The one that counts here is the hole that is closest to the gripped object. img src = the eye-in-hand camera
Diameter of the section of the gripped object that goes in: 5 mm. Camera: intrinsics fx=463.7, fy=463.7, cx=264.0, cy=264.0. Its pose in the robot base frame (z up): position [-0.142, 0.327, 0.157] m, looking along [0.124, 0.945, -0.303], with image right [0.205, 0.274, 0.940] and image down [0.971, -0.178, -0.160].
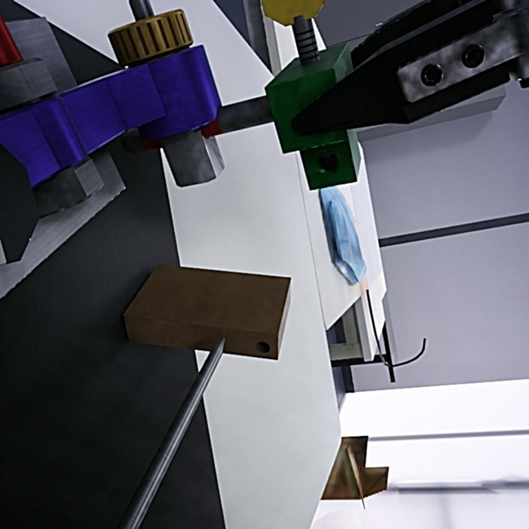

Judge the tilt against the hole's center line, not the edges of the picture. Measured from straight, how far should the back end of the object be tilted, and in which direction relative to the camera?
10°, away from the camera
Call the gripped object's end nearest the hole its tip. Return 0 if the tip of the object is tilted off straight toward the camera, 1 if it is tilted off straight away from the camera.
1
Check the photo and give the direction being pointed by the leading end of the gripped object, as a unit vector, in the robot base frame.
[-0.21, 0.98, -0.04]
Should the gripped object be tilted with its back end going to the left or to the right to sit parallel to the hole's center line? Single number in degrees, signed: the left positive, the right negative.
-3
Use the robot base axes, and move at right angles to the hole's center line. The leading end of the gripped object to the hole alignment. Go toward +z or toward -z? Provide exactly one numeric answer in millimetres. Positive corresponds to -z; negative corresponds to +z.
-12.0
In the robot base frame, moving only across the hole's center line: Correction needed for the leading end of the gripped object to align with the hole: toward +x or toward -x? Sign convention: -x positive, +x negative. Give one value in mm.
-12.9
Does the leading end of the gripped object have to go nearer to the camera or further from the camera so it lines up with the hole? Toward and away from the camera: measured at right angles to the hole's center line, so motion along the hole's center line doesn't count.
further
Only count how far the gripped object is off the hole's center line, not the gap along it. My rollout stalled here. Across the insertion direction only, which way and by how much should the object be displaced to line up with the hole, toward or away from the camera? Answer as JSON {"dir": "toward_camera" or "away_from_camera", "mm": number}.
{"dir": "away_from_camera", "mm": 5.5}
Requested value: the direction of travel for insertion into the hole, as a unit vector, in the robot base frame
[-0.38, 0.93, 0.00]
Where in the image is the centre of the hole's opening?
(262, 347)
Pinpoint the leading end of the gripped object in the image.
(223, 338)
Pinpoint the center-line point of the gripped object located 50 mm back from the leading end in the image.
(183, 417)
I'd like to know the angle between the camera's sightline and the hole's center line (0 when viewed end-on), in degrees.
44°
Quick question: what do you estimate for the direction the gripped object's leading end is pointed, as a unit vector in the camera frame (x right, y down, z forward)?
[0.18, -0.38, 0.91]
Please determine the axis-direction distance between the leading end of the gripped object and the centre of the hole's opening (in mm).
7.8 mm
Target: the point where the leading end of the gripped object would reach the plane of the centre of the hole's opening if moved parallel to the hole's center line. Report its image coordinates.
(227, 326)
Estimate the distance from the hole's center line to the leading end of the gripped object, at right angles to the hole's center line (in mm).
18.4 mm
